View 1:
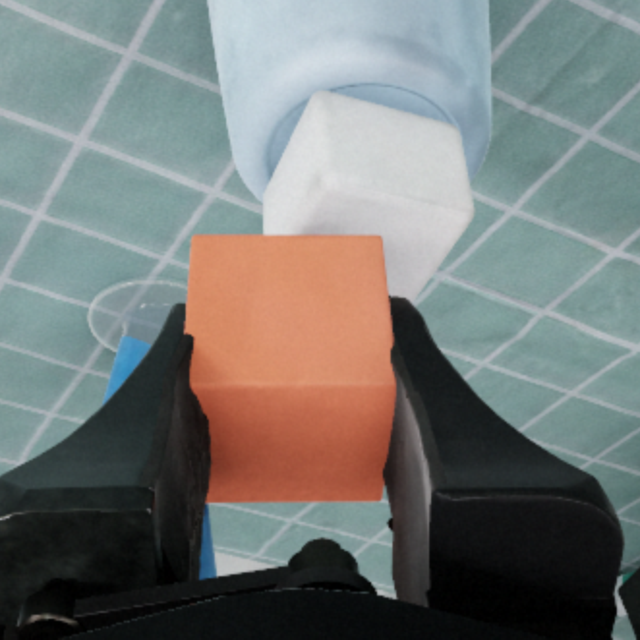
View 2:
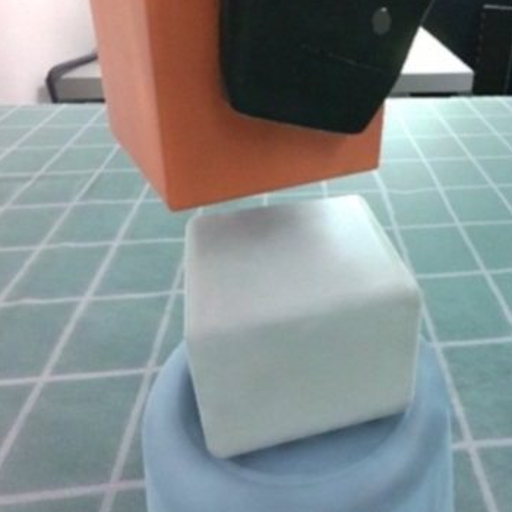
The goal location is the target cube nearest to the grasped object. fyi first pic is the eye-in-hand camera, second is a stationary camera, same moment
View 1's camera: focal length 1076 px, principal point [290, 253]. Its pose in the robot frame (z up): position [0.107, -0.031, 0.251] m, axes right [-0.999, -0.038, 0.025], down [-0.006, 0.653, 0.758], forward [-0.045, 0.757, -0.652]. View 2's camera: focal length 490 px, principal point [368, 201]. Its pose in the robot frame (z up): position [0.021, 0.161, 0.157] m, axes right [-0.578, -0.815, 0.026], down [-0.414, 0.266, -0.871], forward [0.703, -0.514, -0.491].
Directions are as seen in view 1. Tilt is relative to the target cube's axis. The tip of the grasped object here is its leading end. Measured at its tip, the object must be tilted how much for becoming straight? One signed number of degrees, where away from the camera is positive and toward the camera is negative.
-4.5°

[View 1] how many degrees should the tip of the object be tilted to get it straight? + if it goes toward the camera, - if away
+4.5°

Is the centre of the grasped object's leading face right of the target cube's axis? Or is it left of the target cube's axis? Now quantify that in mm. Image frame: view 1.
16.5 mm left

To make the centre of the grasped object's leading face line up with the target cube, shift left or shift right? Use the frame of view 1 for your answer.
right

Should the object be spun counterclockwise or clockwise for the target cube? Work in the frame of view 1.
Clockwise

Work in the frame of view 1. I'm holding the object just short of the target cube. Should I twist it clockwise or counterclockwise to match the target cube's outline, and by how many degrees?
Clockwise, 19.1 degrees.
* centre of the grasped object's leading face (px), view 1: [285, 298]
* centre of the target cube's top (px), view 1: [367, 253]
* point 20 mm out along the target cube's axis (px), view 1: [374, 333]
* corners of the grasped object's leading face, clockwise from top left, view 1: [191, 232], [382, 232], [369, 355], [199, 356]
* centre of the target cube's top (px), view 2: [293, 246]
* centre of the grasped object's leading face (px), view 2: [241, 152]
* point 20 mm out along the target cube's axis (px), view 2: [286, 131]
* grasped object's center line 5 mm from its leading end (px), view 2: [240, 124]
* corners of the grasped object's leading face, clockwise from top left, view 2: [109, 135], [283, 114], [380, 170], [170, 215]
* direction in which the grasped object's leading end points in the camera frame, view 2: [-0.08, 0.89, 0.44]
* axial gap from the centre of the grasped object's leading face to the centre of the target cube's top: 10.8 mm
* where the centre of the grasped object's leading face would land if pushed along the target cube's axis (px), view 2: [247, 205]
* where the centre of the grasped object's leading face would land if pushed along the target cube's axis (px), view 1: [284, 255]
